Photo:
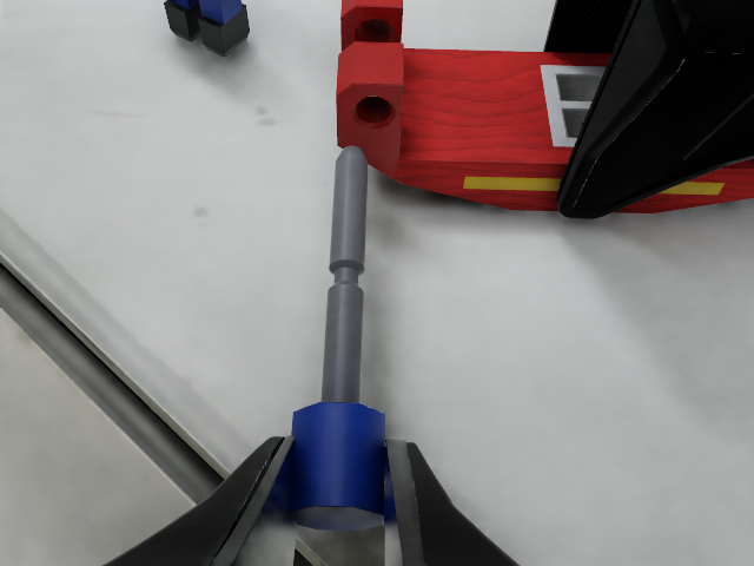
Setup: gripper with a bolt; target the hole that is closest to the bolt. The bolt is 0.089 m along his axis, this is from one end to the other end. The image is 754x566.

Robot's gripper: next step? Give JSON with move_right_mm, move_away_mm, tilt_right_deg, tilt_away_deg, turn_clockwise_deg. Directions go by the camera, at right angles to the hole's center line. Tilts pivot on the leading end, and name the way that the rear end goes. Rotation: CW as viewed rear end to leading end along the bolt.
{"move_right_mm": 5.0, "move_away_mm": -7.3, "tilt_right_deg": 1, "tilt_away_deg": -2, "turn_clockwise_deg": 0}
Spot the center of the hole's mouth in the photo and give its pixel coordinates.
(374, 34)
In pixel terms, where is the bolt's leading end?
(352, 151)
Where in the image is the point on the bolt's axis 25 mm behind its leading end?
(348, 235)
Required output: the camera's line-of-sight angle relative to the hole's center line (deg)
39
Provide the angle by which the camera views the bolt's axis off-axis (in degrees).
49
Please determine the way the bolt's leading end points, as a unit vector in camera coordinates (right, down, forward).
[0.02, -0.86, 0.51]
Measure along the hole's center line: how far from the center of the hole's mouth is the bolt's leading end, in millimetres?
34.7 mm
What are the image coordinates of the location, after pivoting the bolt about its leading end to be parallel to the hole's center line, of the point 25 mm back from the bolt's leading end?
(349, 233)
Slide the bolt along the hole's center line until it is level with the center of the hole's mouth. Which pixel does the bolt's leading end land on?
(355, 55)
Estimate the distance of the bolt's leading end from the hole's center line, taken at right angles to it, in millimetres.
8.8
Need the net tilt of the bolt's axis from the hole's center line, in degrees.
2
